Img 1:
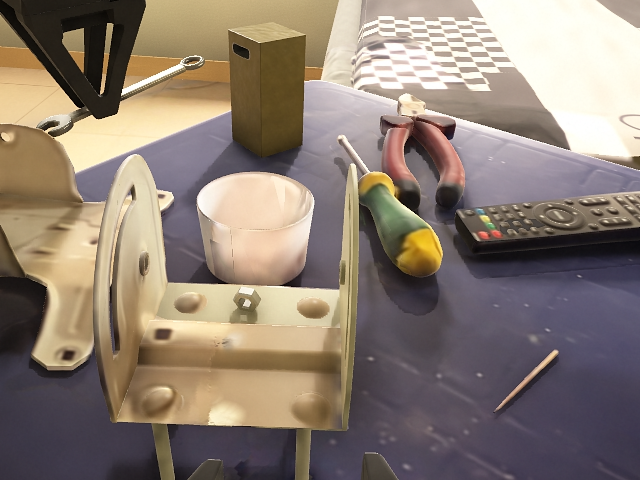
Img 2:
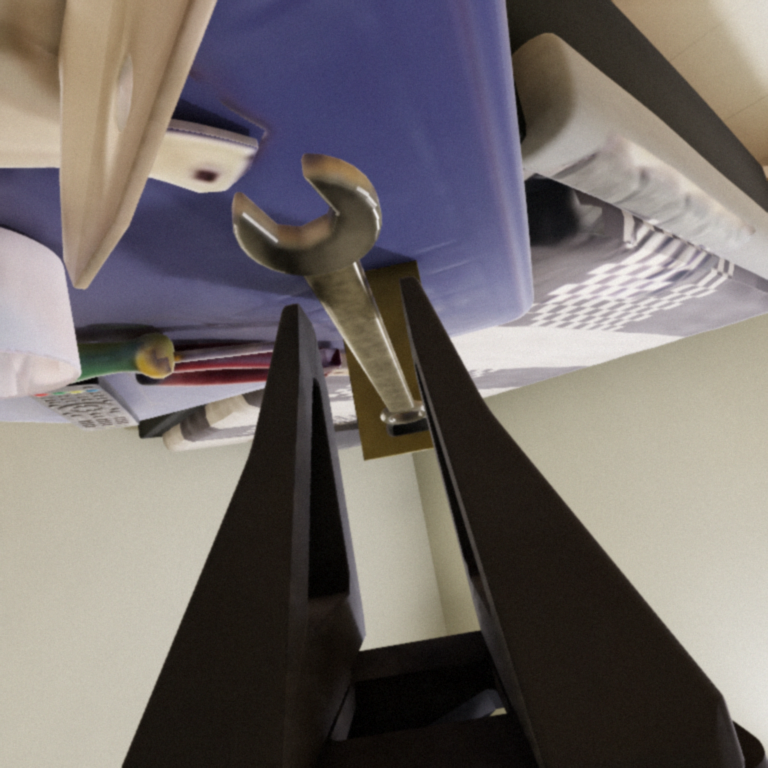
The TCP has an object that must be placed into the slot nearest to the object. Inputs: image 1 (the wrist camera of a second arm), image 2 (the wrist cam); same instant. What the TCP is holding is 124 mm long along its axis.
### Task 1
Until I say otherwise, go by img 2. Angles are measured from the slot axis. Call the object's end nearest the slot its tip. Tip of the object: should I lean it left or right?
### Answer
Left.
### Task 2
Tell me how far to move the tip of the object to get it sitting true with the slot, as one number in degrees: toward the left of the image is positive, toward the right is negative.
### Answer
4°
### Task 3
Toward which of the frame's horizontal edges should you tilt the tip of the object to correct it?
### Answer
Toward the top edge
